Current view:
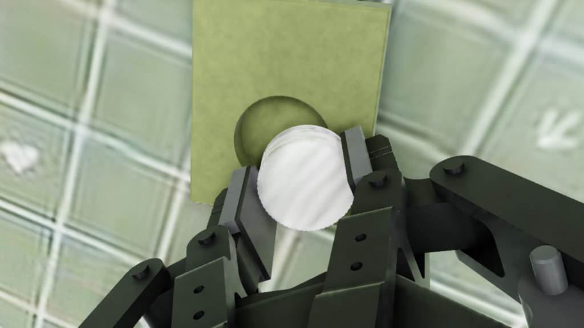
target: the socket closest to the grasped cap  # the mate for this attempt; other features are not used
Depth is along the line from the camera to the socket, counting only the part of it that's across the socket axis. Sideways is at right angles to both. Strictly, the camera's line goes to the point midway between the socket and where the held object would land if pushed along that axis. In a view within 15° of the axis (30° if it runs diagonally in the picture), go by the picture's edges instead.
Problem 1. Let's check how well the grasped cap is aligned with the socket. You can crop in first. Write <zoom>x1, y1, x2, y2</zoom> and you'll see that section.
<zoom>170, 0, 480, 310</zoom>
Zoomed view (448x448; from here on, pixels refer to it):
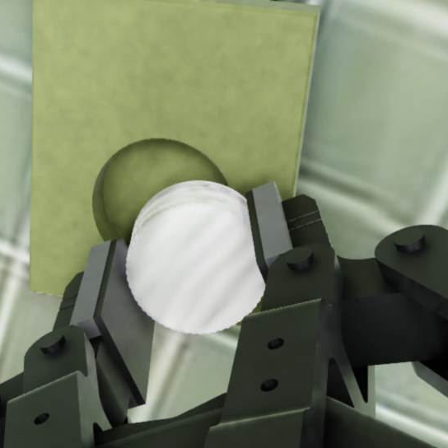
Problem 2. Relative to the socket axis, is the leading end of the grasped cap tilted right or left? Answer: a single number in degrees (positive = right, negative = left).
-8
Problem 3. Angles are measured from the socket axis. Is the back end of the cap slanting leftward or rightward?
It slants rightward.
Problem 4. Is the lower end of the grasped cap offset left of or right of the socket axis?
right
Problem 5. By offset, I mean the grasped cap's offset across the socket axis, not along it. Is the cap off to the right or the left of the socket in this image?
The right
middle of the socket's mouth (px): [161, 209]
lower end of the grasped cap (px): [198, 244]
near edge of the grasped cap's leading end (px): [232, 188]
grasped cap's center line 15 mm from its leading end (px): [197, 270]
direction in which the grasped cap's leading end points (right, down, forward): [0.05, -0.37, 0.93]
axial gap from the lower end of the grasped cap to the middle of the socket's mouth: 8.6 mm
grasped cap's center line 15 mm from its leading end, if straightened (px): [186, 268]
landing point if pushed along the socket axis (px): [205, 231]
